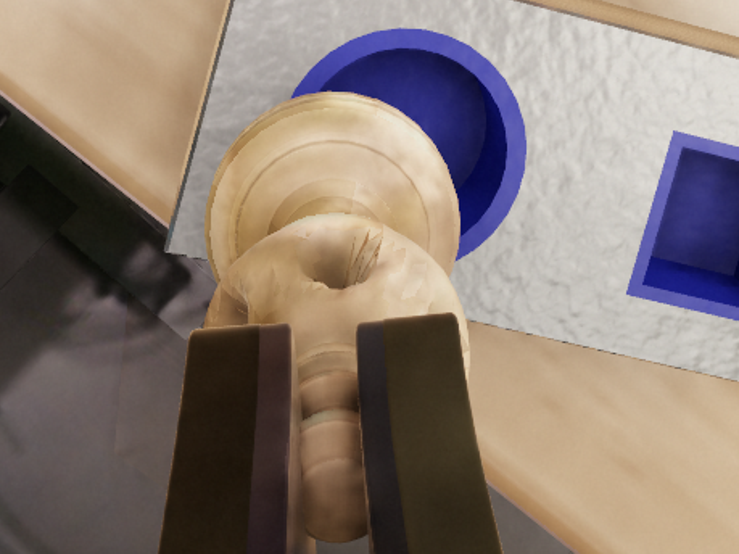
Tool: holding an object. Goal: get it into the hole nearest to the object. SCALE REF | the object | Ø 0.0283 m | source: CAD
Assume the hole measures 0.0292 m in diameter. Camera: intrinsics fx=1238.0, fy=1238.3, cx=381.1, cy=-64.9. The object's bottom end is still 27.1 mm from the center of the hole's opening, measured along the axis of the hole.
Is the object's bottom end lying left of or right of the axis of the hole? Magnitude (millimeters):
Left, 10.6 mm

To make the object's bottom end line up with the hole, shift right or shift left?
Right
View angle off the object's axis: 14°
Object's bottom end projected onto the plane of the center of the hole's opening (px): (320, 150)
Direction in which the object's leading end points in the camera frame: [-0.04, -0.03, 1.00]

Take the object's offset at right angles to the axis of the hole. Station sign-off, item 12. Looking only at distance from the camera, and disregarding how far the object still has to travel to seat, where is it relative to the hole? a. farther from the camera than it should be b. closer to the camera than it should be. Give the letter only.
b

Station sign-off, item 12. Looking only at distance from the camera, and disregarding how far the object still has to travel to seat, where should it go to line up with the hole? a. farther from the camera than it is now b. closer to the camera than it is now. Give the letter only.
a
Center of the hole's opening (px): (402, 152)
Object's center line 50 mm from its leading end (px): (330, 381)

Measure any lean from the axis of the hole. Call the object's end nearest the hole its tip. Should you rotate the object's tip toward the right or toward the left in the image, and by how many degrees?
Toward the left, 2°

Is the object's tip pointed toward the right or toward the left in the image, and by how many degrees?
Toward the right, 2°

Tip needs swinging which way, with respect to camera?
Toward the camera.
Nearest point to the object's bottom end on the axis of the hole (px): (429, 214)
